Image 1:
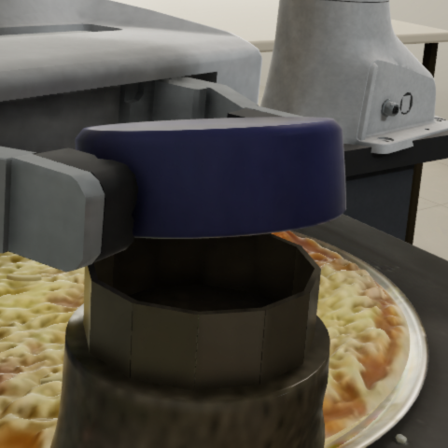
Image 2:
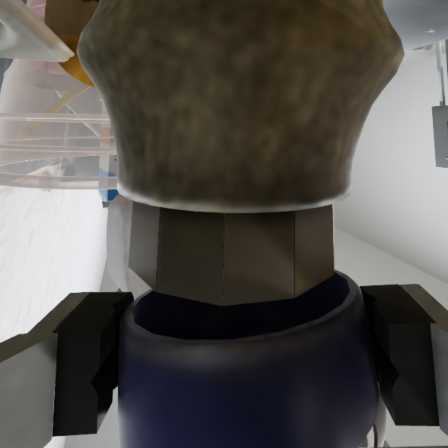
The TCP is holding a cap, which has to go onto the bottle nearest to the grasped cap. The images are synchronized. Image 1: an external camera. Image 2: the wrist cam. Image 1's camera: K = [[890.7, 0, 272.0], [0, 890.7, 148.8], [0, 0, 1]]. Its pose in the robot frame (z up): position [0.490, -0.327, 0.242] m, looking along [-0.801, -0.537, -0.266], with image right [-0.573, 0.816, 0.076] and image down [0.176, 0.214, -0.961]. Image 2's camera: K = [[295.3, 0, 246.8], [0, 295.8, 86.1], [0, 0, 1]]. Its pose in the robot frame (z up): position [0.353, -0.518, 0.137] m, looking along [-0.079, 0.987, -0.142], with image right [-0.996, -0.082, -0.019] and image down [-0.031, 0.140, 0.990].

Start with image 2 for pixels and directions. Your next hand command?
Tilt the cap's rear end 6.2 deg to the left and 11.3 deg away from the viewer, pivoting on its leading end. Move the cap 2.3 mm to the left. Then slide it straight on.
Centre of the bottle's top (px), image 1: [204, 261]
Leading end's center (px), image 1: [213, 216]
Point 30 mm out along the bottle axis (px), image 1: [212, 127]
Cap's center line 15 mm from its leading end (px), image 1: [210, 146]
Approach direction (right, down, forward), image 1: [-0.08, 0.96, 0.27]
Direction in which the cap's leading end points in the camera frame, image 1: [0.03, 1.00, 0.07]
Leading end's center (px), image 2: [242, 289]
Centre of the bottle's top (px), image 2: [234, 247]
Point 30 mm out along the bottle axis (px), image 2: [231, 379]
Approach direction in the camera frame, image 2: [0.02, -0.99, 0.14]
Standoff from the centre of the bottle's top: 10.0 mm
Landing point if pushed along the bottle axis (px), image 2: [243, 247]
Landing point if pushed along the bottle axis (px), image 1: [210, 259]

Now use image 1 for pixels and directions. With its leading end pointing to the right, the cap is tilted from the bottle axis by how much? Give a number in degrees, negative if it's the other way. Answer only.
5.8
